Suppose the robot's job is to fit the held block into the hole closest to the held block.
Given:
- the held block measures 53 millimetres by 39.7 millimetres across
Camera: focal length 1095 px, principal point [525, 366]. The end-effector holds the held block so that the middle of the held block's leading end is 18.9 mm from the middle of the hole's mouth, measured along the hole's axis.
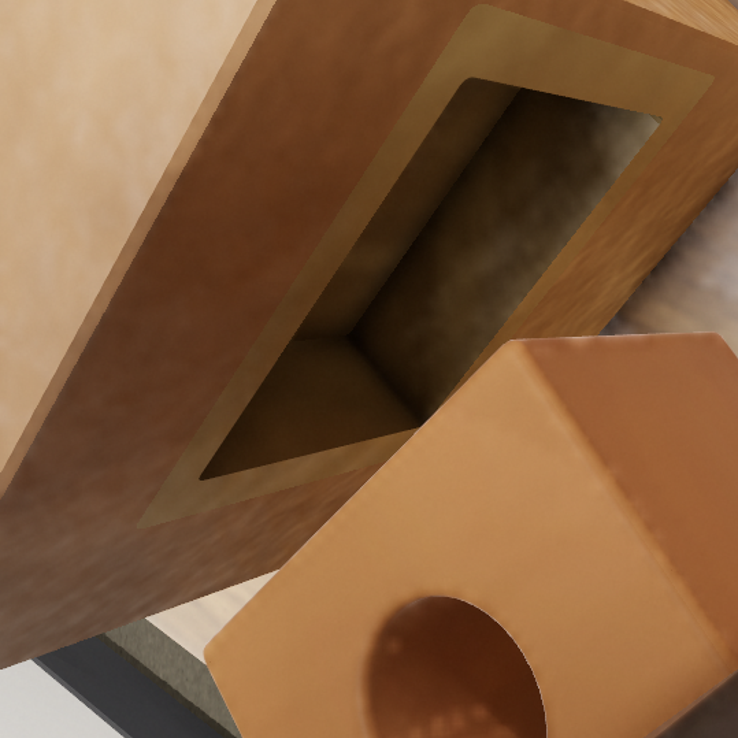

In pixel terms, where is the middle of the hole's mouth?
[440, 292]

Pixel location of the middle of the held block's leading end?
[464, 482]

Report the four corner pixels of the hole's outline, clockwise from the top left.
[466, 75], [665, 117], [424, 426], [195, 482]

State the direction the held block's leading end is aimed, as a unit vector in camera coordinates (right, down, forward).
[-0.53, -0.79, 0.32]

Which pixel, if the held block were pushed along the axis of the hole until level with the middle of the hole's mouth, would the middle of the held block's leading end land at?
[362, 359]

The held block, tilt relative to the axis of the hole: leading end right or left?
Right

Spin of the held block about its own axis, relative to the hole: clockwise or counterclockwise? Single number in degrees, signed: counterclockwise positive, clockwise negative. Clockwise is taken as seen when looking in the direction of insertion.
0

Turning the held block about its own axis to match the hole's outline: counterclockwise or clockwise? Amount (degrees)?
0°

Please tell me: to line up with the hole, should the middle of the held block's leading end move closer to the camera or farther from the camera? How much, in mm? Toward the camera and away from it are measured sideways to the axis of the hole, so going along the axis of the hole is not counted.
0.3 mm closer
